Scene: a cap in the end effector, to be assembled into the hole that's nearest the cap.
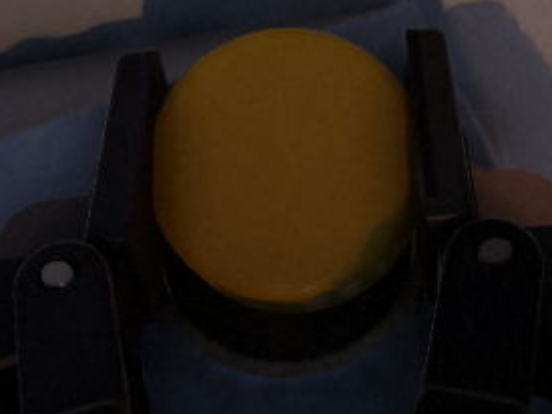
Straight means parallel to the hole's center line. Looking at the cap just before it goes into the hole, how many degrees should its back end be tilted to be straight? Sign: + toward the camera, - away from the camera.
-5.3°
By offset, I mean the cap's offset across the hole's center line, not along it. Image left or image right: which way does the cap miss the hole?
Image right
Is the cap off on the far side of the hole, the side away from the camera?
Yes
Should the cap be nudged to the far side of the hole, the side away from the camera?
No
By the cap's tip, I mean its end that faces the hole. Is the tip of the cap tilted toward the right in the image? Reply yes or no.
yes
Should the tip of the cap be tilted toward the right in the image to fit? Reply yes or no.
no
